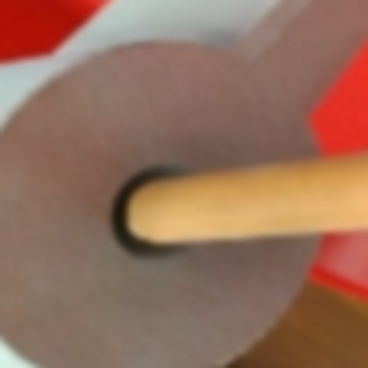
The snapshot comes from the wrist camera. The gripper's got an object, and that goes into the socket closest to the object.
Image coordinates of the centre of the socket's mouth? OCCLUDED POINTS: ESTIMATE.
(162, 212)
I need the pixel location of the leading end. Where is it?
(154, 211)
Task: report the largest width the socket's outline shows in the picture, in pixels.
106 px
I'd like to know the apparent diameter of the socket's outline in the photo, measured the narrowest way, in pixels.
92 px
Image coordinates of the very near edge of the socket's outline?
(110, 216)
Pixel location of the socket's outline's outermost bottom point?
(161, 260)
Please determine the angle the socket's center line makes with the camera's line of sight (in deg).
29°
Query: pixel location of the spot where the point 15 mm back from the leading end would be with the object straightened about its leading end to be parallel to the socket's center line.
(267, 201)
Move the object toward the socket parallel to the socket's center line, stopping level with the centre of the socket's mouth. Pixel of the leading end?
(137, 212)
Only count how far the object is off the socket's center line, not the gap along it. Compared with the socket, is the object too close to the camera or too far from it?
Too close
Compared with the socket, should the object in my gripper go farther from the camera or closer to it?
It should go farther from the camera.
